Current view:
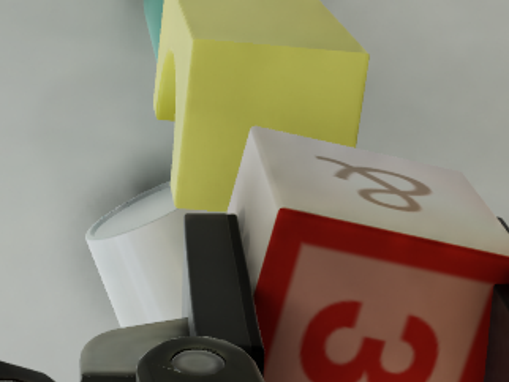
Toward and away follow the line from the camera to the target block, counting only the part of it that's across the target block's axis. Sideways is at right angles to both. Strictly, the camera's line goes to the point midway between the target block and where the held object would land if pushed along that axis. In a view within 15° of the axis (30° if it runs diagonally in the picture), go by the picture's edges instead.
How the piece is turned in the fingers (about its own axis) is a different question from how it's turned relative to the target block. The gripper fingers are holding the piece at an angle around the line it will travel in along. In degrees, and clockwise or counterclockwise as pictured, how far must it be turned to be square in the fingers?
13 degrees, counterclockwise

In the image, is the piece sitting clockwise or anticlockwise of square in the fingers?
clockwise

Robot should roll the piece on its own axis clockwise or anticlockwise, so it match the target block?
anticlockwise

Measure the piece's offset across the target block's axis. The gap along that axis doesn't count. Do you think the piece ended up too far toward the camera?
No

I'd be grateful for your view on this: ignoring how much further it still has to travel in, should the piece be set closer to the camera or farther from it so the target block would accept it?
closer

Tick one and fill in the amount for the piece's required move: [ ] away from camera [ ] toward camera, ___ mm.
Toward camera, 7.2 mm

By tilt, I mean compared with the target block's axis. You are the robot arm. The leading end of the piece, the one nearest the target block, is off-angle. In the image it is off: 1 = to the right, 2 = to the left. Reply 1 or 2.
1
